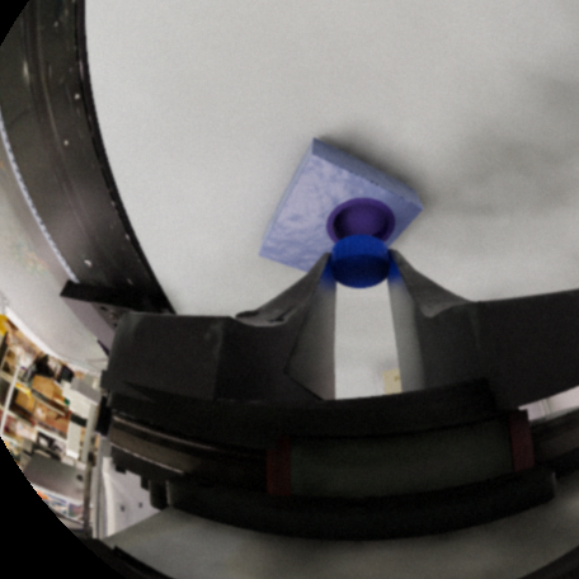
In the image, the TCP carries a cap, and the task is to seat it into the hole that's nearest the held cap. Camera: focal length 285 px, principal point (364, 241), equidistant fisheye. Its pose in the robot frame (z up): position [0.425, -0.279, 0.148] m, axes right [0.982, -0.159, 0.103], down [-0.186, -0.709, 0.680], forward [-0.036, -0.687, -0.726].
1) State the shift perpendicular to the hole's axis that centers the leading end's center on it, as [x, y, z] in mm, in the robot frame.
[2.7, -0.1, 0.0]

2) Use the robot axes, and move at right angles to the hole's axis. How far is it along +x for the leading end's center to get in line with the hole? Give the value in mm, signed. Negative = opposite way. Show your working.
Move right ≈ 2.7 mm, along [1.00, -0.07, 0.00]
Move farther from the camera ≈ -0.1 mm, along [-0.07, -1.00, 0.00]
x: 2.7 × 1.0 + -0.1 × -0.07 = 2.7 mm
=> +2.7

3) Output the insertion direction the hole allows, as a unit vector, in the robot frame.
[0.00, 0.00, -1.00]

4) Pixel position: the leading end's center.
(360, 254)

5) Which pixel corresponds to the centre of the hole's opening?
(361, 226)

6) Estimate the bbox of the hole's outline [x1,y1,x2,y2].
[332, 203, 388, 246]

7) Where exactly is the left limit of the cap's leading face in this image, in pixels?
(331, 256)

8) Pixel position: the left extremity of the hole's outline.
(333, 230)

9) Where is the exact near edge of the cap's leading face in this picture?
(356, 234)

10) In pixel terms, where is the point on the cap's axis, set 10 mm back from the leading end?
(360, 269)

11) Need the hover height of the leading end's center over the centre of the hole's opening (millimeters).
22.6

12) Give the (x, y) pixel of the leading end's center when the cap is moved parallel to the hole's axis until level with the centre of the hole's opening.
(356, 226)
